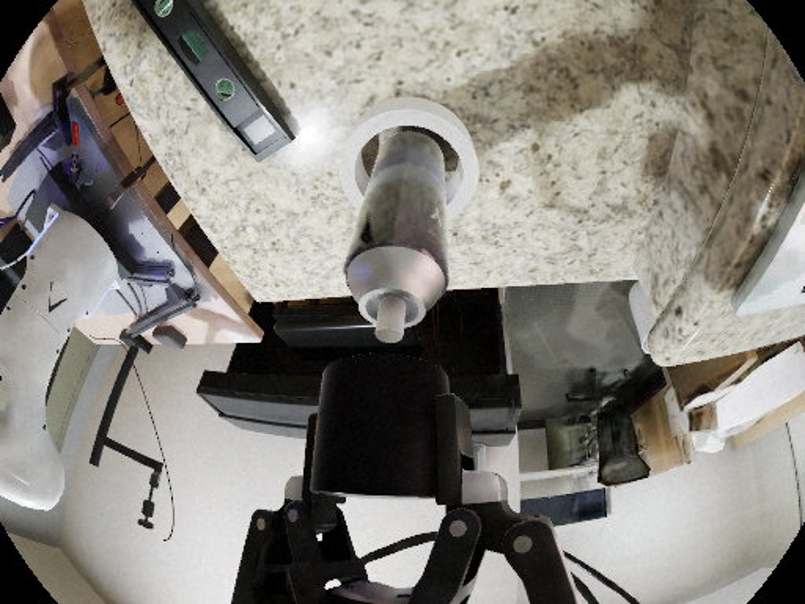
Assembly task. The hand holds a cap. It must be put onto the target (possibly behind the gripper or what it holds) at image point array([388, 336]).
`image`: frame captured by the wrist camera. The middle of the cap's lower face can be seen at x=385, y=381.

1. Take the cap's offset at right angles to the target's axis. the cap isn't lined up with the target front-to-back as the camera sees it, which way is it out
back, away from the camera
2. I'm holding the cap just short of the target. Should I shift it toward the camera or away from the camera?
I should shift it toward the camera.
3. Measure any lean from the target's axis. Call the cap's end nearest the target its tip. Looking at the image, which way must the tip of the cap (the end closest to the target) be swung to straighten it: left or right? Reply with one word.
right
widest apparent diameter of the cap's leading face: 125 px
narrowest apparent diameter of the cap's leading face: 48 px
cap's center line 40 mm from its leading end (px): x=381, y=479
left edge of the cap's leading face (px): x=323, y=377
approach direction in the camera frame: [0.08, -0.79, 0.61]
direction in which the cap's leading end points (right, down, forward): [0.01, -0.80, 0.60]
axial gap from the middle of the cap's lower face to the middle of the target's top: 1.77 cm
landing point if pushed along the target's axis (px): x=389, y=344
